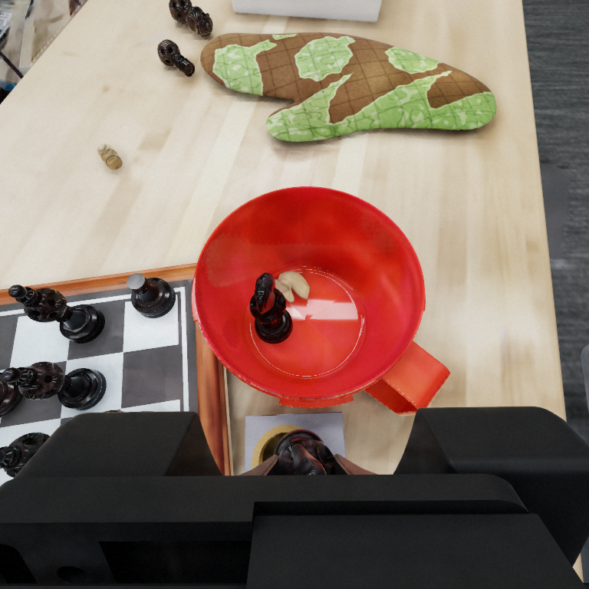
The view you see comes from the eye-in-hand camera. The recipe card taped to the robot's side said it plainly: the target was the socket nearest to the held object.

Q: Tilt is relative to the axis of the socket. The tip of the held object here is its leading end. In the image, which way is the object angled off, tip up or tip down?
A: Tip up

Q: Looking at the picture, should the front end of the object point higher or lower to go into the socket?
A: lower

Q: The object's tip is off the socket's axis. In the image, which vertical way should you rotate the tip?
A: Down

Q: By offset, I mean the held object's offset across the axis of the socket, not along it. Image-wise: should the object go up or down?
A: Down

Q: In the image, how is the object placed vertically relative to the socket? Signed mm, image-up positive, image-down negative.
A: +1.8 mm

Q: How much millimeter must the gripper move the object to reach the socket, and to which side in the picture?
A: 8.0 mm to the left

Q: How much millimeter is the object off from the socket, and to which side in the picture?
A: 8.0 mm to the right
